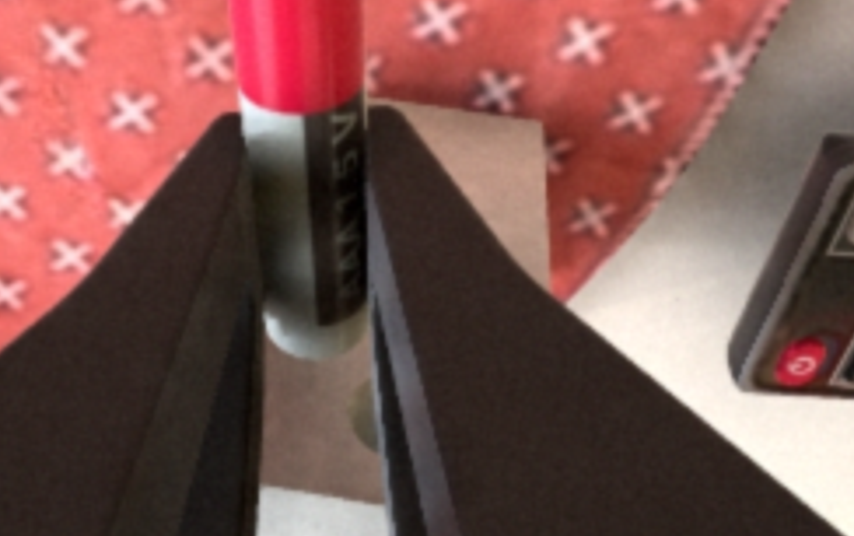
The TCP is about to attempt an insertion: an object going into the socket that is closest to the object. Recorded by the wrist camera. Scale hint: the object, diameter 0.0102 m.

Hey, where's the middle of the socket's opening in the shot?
x=402, y=415
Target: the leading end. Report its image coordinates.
x=318, y=320
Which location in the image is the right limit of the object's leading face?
x=371, y=325
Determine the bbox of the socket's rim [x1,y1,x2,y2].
[347, 372, 456, 461]
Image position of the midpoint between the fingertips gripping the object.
x=310, y=164
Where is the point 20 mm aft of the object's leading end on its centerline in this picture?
x=307, y=165
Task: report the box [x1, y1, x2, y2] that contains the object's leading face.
[265, 281, 372, 363]
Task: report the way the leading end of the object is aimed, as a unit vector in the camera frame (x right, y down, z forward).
[0.05, 0.78, 0.63]
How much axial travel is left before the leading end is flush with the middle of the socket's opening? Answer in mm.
12.1 mm
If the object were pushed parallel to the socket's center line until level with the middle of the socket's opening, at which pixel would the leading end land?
x=309, y=401
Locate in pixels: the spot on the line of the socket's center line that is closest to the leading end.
x=418, y=335
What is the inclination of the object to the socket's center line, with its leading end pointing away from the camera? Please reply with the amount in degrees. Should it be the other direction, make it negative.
3.5
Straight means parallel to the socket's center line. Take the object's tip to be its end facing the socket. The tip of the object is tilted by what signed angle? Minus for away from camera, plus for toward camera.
-3.5°
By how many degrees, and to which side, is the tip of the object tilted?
6.7° to the right
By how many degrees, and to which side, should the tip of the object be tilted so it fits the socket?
6.7° to the left
